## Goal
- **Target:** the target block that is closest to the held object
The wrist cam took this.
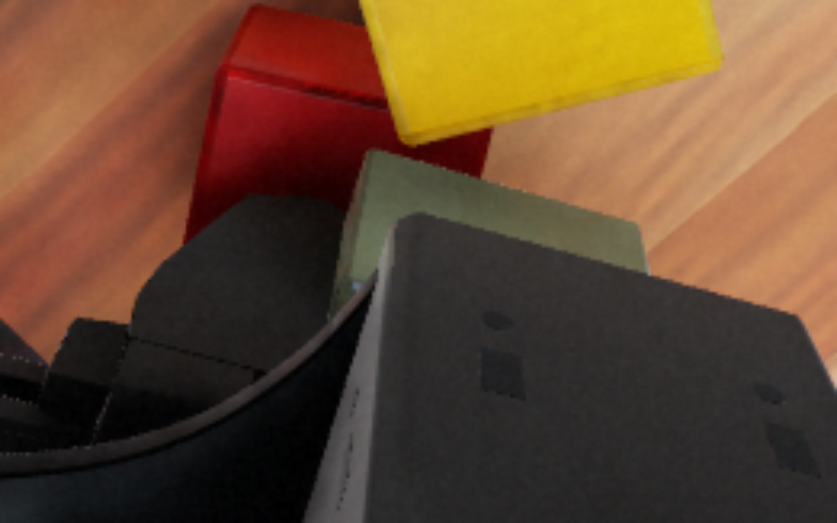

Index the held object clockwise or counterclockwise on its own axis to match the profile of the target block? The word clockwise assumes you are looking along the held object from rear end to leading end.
Counterclockwise
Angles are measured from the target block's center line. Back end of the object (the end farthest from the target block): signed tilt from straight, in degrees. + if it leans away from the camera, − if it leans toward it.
5°
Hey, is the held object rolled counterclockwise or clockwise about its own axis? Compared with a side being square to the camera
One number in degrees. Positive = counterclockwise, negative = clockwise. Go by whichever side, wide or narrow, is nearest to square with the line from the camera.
-15
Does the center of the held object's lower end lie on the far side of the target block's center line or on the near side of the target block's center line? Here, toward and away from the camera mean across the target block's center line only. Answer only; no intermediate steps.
Far side
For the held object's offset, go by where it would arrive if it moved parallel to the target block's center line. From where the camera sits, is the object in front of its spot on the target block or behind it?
behind
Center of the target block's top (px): [329, 221]
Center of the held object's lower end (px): [465, 305]
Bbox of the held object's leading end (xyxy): [294, 144, 643, 453]
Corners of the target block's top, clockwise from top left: [215, 63], [496, 123], [435, 369], [167, 316]
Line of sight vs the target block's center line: 22°
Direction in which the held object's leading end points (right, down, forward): [-0.01, -0.36, 0.93]
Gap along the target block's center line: 8.2 mm
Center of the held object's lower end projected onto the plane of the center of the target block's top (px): [464, 274]
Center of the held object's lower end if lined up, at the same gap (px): [323, 250]
